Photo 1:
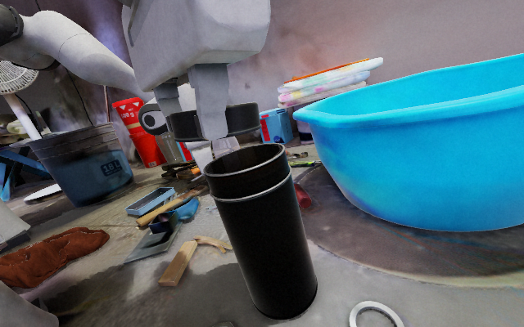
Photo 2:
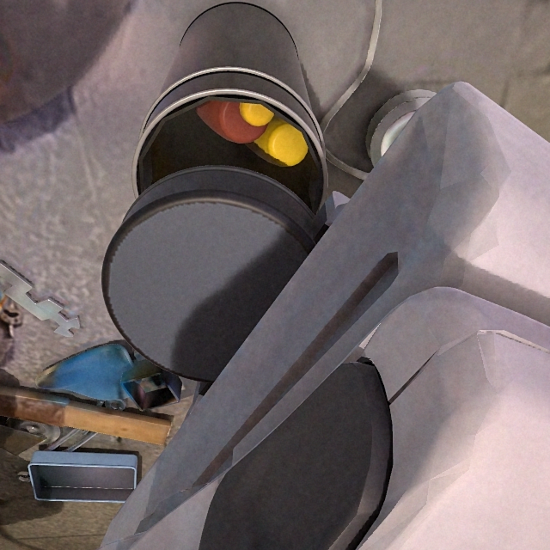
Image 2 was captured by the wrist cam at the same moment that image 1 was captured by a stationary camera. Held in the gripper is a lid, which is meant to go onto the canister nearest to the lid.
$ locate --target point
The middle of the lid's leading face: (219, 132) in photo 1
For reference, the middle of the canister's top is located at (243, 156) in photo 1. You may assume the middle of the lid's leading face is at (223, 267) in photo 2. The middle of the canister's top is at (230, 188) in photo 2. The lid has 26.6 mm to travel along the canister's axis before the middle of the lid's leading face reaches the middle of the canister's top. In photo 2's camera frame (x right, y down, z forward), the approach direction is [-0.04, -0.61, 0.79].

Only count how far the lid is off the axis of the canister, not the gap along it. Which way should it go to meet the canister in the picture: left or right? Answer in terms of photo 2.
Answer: Right
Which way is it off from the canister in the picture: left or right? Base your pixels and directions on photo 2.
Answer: Left
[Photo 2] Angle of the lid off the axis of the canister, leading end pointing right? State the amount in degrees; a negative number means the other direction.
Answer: 5
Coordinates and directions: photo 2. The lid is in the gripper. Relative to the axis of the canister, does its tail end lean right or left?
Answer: left
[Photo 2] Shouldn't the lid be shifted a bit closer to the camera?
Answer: Yes
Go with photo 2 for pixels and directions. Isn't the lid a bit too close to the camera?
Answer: No
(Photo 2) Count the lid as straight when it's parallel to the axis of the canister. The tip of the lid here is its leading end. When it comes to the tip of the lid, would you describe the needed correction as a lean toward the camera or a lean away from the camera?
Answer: Toward
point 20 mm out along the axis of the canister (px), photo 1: (237, 136)
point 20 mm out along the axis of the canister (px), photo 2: (229, 213)
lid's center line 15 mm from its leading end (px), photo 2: (218, 287)
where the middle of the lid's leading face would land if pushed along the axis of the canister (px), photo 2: (225, 230)
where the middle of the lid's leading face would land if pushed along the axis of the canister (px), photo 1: (227, 157)
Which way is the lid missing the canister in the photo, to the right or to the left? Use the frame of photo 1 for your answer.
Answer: It's missing it to the left.
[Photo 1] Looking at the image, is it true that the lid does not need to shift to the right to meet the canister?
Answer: No
